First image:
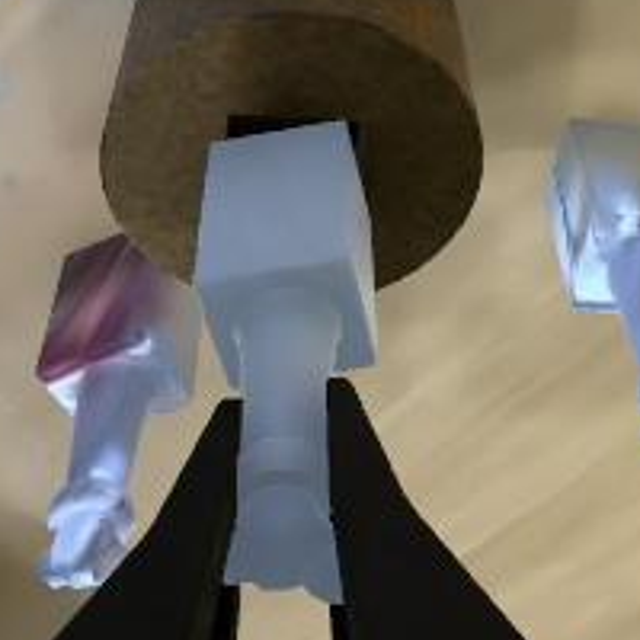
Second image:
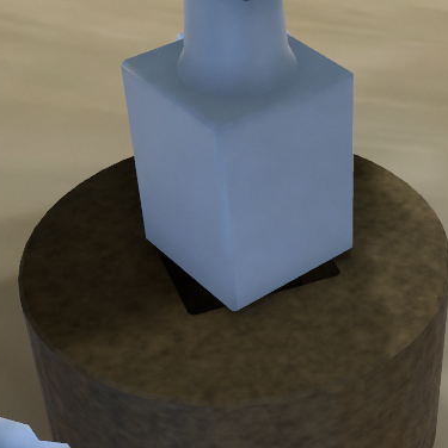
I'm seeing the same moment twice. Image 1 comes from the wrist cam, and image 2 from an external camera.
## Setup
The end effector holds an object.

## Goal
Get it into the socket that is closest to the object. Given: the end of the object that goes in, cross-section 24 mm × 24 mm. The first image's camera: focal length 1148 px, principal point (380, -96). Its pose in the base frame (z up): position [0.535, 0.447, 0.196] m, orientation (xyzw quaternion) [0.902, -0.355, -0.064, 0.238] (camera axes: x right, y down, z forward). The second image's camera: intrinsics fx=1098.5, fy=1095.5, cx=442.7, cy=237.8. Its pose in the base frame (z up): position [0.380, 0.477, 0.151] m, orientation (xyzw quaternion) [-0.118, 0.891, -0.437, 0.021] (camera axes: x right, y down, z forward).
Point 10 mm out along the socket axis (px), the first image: (292, 212)
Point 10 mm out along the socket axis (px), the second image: (237, 198)
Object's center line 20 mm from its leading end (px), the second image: (242, 141)
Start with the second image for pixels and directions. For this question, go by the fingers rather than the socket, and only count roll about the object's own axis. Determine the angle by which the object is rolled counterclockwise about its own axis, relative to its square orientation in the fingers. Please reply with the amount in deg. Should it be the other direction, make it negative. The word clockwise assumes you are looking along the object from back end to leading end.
12
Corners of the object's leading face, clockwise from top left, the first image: (209, 140), (345, 116), (370, 219), (241, 242)
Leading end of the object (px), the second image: (250, 244)
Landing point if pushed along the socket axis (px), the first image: (292, 179)
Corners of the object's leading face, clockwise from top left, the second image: (144, 239), (263, 182), (355, 248), (234, 315)
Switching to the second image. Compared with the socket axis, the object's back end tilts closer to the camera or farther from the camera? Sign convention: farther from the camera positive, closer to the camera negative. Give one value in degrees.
-1
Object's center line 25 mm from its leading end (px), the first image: (288, 287)
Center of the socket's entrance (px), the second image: (240, 248)
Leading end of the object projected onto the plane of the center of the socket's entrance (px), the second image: (250, 246)
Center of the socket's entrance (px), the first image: (293, 172)
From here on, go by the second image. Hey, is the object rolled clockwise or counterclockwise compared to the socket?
Counterclockwise
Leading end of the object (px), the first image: (292, 181)
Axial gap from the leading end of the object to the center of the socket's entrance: 0.0005 m
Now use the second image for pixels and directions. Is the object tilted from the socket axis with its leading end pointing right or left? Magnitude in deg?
1° right
